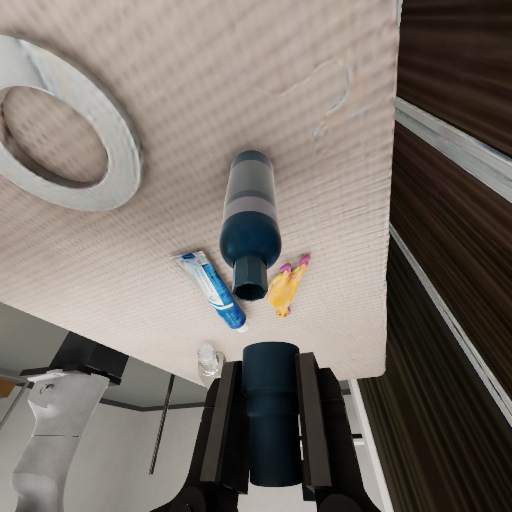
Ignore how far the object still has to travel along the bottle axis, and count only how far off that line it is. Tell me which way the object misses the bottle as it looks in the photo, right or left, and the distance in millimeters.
Right, 9.6 millimeters
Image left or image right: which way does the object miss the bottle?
Image right
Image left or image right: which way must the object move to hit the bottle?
Image left
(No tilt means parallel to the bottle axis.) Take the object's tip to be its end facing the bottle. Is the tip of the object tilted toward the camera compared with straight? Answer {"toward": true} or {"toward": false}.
{"toward": true}
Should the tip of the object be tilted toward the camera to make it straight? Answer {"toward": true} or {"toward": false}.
{"toward": false}
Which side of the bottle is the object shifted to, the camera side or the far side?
The far side, 2.1 mm.
